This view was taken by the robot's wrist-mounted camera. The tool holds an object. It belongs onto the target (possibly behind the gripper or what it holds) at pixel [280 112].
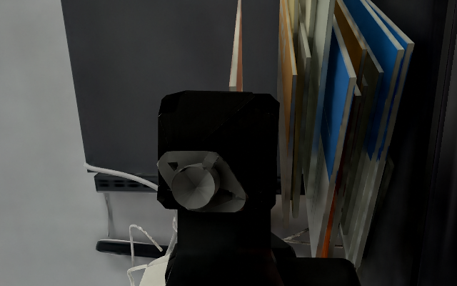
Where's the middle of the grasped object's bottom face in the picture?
(241, 128)
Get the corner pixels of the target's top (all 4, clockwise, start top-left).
(278, 26), (285, 152), (282, 228), (277, 92)
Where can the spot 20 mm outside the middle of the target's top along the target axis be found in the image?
(258, 113)
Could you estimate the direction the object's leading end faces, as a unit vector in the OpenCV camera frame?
[1.00, -0.01, -0.05]
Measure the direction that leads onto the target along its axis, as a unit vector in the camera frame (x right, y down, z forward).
[0.99, 0.00, -0.11]
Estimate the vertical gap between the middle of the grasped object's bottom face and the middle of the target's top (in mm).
34.1
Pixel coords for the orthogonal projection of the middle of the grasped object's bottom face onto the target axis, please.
(243, 113)
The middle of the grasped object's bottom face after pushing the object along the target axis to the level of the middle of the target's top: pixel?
(281, 127)
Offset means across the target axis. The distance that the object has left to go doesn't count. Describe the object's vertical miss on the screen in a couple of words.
Too far down
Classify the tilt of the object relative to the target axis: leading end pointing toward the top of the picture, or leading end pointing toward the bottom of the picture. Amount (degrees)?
0.0°
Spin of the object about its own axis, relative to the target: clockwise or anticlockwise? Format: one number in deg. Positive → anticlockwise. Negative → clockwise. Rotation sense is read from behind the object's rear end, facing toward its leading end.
10.3
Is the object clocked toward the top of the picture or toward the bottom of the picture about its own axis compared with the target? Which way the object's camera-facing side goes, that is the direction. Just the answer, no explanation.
Up
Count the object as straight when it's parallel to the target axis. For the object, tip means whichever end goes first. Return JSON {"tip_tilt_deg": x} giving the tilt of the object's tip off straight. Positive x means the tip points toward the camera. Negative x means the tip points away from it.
{"tip_tilt_deg": -3.6}
